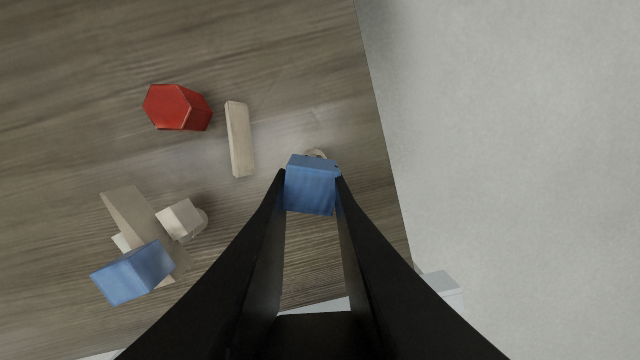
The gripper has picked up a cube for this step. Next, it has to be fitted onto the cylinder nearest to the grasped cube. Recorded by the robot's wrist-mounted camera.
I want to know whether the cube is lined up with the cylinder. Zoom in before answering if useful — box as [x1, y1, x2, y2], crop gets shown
[260, 120, 360, 220]
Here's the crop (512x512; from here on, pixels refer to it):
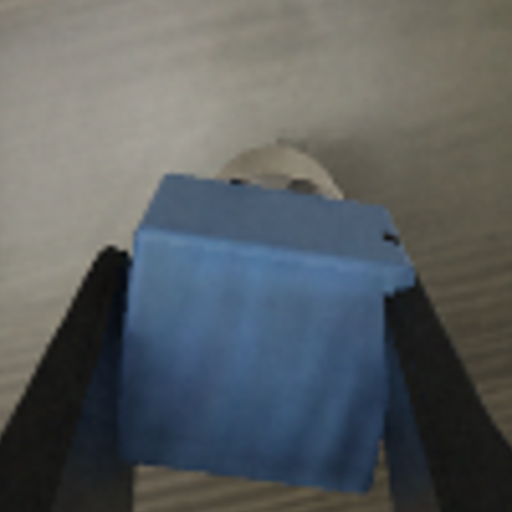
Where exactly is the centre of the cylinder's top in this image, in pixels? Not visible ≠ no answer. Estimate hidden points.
(267, 281)
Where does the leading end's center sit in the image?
(262, 287)
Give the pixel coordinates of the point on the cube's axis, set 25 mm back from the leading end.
(259, 354)
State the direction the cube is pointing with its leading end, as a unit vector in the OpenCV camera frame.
[-0.03, -0.31, 0.95]
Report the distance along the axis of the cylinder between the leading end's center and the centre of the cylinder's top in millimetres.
Can't tell exactly from nearly end-on: about 0 to 13 mm. A look from the side would settle it.
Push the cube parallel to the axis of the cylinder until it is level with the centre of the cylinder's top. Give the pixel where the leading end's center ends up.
(262, 282)
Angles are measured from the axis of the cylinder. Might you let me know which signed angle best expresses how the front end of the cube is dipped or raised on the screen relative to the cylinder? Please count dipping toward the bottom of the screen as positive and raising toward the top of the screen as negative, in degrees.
-7°
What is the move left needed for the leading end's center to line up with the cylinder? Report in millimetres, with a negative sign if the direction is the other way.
-0.7
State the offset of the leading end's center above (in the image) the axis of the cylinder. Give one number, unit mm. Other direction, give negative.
-0.1
